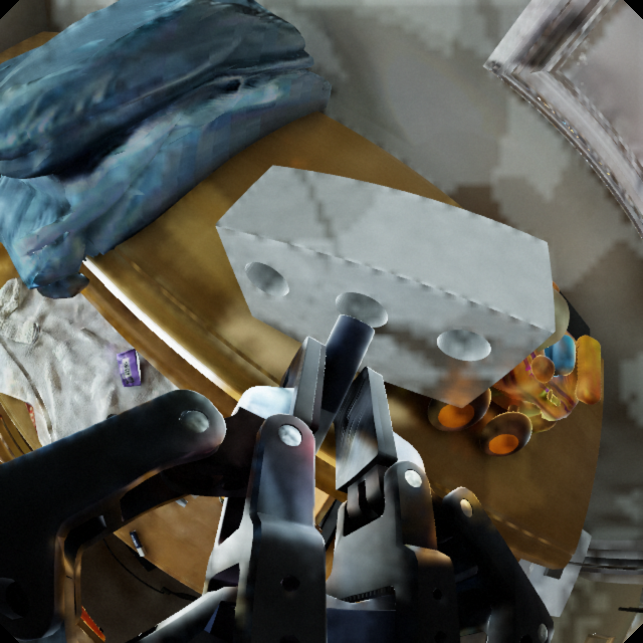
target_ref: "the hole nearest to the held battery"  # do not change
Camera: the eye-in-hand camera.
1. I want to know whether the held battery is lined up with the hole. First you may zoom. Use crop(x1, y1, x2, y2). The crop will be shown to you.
crop(280, 280, 440, 440)
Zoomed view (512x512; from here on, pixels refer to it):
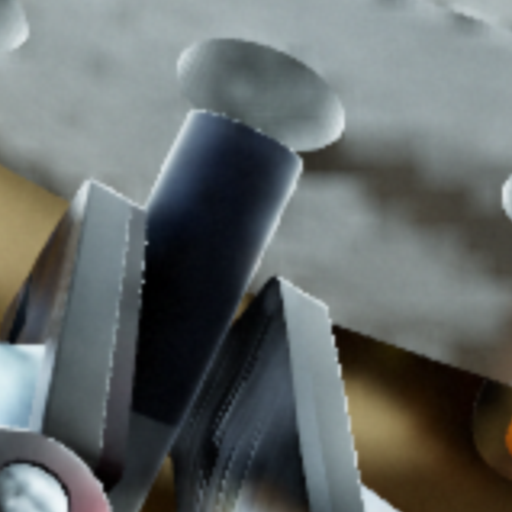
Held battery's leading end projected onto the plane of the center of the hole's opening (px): [259, 109]
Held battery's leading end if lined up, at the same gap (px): [247, 124]
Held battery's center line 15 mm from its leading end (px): [191, 257]
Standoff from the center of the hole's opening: 4 mm
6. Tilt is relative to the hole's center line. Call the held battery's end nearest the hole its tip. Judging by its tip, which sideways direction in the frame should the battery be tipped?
Left
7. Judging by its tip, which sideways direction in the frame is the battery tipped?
Right
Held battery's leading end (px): [247, 136]
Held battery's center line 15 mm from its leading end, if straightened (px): [198, 249]
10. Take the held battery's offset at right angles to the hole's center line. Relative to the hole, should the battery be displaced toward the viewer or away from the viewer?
Toward the viewer
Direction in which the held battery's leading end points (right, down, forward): [0.43, -0.89, 0.15]
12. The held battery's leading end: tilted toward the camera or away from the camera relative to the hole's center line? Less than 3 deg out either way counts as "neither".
Toward
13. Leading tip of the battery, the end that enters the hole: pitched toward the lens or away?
Toward the lens
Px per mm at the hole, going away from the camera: 4.8
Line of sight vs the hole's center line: 57.7 deg
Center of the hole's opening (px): [259, 98]
